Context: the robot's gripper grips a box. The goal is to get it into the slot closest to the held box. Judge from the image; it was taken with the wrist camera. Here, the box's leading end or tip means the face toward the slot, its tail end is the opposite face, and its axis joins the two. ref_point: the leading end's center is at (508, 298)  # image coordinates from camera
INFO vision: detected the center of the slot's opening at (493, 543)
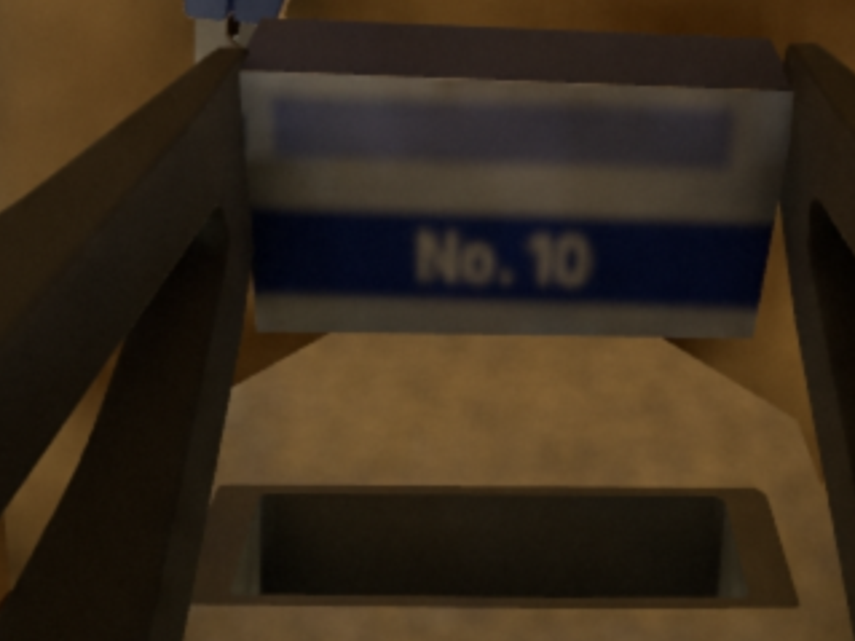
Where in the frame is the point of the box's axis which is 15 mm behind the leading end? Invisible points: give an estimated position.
(515, 167)
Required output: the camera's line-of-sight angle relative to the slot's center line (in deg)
50°
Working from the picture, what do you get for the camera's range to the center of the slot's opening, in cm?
14.2 cm
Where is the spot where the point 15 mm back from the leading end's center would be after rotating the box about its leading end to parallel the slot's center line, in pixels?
(515, 162)
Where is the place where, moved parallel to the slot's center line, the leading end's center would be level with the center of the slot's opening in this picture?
(499, 521)
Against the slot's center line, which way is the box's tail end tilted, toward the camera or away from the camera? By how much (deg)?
toward, 4°
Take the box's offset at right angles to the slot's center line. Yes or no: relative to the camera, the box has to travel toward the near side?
Yes
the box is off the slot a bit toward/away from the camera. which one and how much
away, 3.1 mm
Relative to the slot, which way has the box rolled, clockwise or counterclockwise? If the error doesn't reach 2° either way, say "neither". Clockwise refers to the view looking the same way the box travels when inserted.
neither
